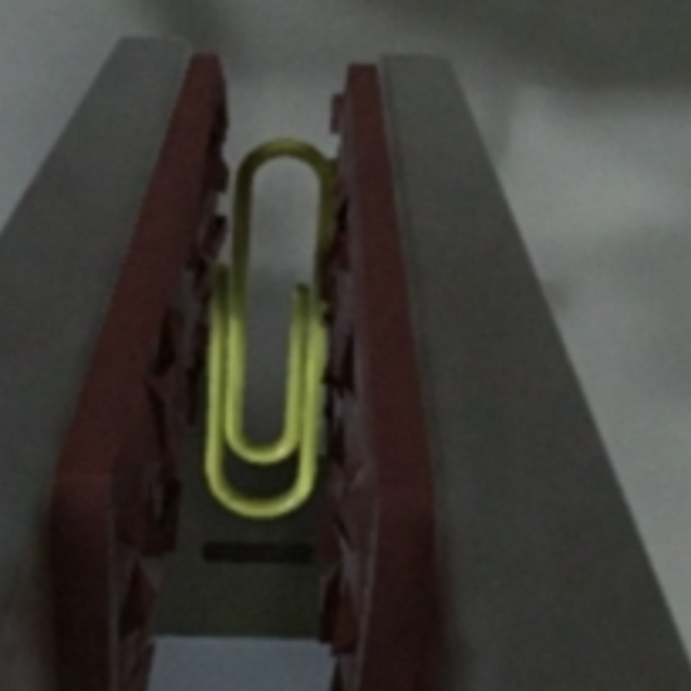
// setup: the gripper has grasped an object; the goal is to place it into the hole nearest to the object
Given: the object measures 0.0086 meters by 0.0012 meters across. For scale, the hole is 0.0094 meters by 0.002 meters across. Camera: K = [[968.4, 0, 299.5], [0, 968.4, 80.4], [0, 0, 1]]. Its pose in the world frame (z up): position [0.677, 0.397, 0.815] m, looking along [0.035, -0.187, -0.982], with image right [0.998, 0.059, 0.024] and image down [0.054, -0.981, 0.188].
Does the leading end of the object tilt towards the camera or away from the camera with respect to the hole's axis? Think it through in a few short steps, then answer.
If it were straight, the object would be seen about 42° from end-on
It's seen about 46° from end-on
Its back end leans 46 - 42 = 4° away from the camera, so its leading end points towards the camera
=> towards

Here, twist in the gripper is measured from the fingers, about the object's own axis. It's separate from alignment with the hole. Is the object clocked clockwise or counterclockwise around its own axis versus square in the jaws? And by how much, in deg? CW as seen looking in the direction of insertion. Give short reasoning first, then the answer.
Across its leading end, its midline runs from (219, 511) to (296, 517)
Square in the fingers, that would run from (219, 512) to (296, 516)
So it's rolled about 1° clockwise
=> clockwise, 1°

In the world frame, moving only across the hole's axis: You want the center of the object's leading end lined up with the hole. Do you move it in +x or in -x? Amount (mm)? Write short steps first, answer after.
Move right ≈ 0.3 mm, along [1.00, -0.01, 0.02]
Move away from the camera ≈ -1.8 mm, along [0.02, 0.22, -0.98]
x: 0.3 × 1.0 + -1.8 × 0.02 = 0.3 mm
=> +x, 0.3 mm

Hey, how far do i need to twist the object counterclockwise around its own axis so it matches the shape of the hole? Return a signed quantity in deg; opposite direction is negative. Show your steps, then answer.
Across its leading end, its midline runs from (219, 511) to (296, 517)
Matched to the hole, that would run from (219, 513) to (296, 515)
So it's rolled about 3° clockwise
=> 3

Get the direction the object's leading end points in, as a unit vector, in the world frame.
[0.00, -0.99, -0.15]

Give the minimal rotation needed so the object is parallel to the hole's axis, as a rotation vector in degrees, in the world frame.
[4, 0, 0]

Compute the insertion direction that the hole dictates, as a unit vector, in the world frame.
[0.00, -0.98, -0.22]

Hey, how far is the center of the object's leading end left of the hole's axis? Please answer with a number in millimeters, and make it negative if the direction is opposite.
0.3

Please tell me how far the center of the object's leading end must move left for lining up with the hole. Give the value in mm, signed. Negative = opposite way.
-0.3

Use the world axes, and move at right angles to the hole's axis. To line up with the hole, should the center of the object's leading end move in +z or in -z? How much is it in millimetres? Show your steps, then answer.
Move right ≈ 0.3 mm, along [1.00, -0.01, 0.02]
Move away from the camera ≈ -1.8 mm, along [0.02, 0.22, -0.98]
z: 0.3 × 0.02 + -1.8 × -0.98 = 1.8 mm
=> +z, 1.8 mm
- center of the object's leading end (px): (258, 514)
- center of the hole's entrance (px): (259, 552)
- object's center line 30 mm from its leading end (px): (277, 177)
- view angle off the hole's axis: 40°
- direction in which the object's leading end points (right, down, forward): [-0.06, 0.94, 0.34]
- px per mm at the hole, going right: 12.5
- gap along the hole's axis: 2.1 mm
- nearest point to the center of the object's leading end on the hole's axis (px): (260, 533)
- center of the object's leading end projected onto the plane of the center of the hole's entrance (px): (257, 533)
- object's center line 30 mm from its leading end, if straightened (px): (278, 191)
